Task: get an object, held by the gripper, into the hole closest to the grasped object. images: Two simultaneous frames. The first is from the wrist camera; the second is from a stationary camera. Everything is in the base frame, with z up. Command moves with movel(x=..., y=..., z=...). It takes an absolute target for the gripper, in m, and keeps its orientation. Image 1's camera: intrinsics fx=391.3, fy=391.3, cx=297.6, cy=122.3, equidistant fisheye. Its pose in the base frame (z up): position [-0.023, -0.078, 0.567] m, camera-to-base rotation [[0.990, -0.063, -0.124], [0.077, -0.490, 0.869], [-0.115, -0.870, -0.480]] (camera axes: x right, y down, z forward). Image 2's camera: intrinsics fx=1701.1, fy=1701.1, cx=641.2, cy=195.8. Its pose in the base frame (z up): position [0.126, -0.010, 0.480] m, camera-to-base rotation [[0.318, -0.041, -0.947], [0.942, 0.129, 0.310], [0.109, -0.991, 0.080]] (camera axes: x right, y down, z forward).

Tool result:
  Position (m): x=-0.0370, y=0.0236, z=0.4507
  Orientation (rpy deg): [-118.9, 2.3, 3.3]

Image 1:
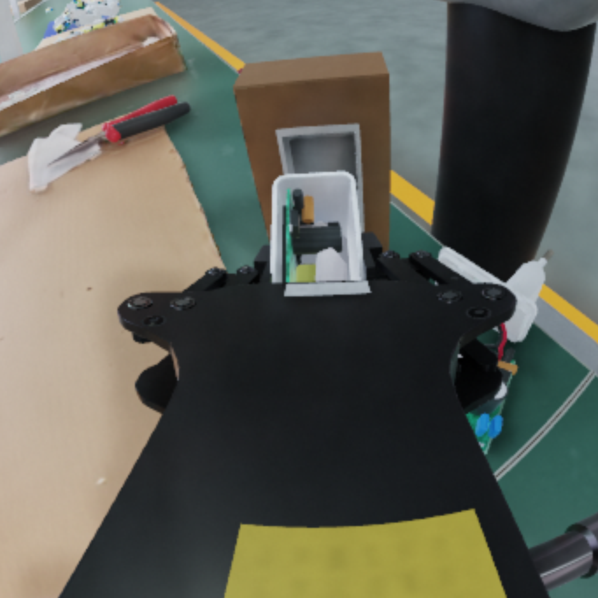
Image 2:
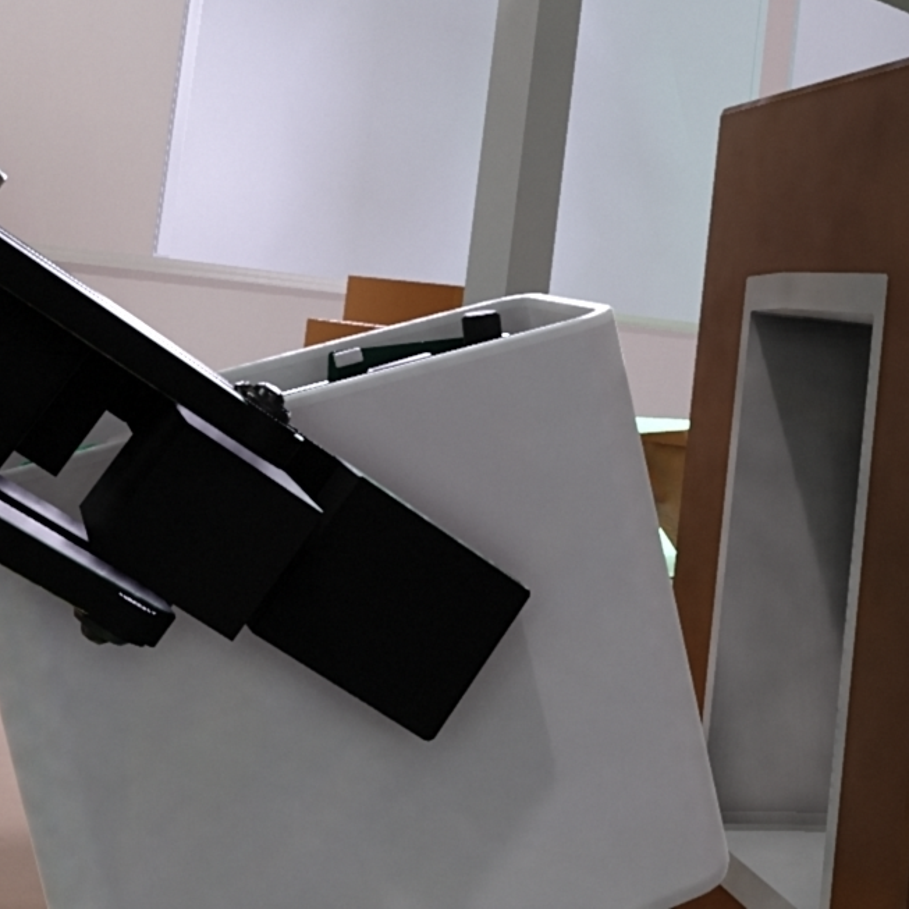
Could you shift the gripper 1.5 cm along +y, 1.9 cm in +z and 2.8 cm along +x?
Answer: movel(x=-0.0090, y=0.0386, z=0.4697)

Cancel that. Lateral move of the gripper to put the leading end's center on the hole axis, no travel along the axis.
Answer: movel(x=-0.0343, y=0.0236, z=0.4501)
